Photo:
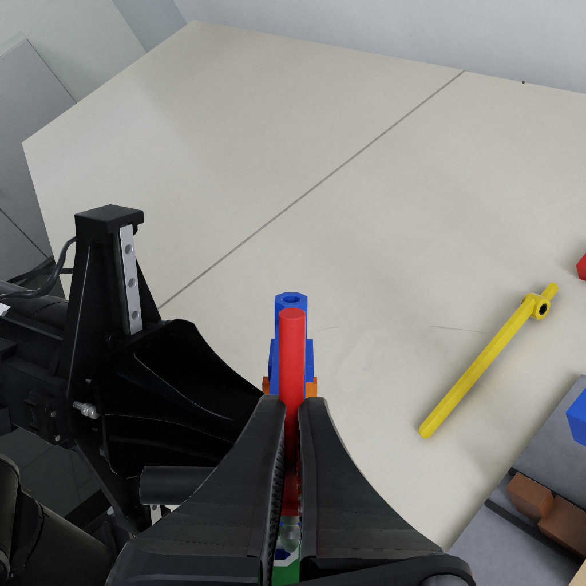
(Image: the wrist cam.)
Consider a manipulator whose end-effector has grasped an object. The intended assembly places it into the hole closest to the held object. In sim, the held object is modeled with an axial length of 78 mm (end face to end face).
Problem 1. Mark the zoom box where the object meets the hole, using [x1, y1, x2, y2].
[210, 466, 330, 586]
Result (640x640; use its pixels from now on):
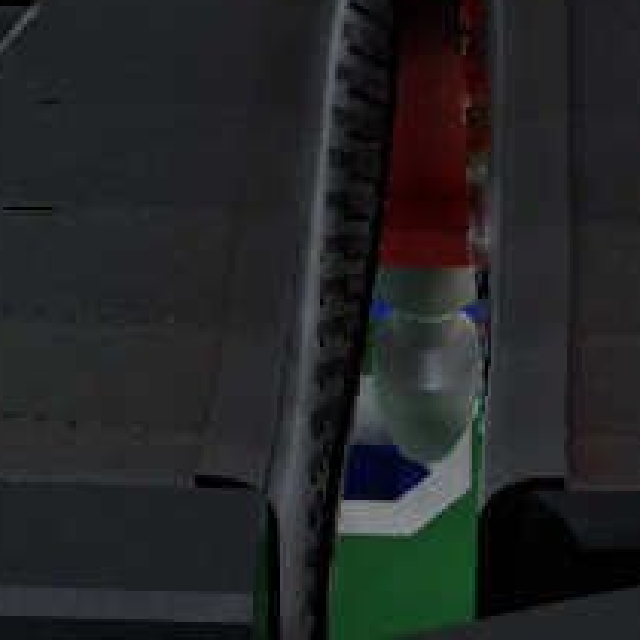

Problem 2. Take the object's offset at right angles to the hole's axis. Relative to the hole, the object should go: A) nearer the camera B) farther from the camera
B

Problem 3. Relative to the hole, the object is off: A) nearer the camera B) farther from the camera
A

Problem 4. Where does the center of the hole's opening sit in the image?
(372, 453)

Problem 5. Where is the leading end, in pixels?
(426, 443)

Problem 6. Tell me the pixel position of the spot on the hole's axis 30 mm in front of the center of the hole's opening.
(376, 35)

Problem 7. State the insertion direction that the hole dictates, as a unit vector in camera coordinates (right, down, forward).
[-0.02, 0.90, 0.43]

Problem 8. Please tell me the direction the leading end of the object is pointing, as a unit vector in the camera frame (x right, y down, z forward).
[-0.01, 0.90, 0.43]

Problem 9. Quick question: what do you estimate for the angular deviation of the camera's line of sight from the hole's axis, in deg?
42

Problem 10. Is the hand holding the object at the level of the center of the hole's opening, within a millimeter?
No

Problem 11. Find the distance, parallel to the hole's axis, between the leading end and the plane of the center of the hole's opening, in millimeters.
3 mm

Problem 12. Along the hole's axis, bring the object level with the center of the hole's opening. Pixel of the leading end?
(425, 479)

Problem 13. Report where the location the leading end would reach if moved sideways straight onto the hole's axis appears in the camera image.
(372, 418)

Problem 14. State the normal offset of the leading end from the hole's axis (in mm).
3
